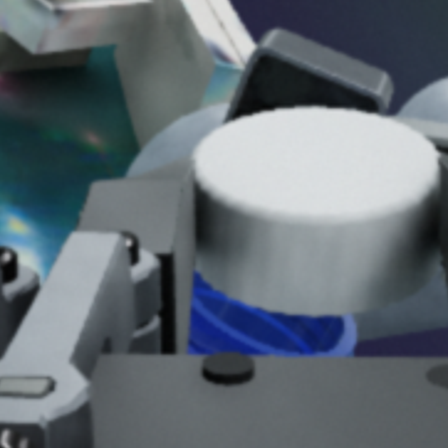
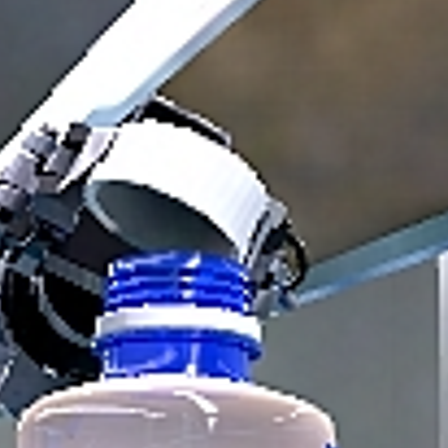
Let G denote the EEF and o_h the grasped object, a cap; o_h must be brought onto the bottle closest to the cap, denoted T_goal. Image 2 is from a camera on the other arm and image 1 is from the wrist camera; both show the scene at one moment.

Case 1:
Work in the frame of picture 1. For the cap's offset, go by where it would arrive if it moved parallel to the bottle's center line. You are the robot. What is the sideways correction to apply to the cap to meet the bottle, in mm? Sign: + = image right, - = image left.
-3.8 mm

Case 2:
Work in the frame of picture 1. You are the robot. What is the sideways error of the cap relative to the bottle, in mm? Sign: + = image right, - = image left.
+3.8 mm

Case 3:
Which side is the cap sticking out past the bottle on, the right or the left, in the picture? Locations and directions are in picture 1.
right

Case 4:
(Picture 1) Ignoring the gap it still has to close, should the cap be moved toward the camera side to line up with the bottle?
Yes

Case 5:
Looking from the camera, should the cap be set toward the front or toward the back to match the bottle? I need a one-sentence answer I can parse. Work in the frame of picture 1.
It should be set toward the front.

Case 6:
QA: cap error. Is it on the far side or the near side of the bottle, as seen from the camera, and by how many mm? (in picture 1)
Far side, 4.3 mm

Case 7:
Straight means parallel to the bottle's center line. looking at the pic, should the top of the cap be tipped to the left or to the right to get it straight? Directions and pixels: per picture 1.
right
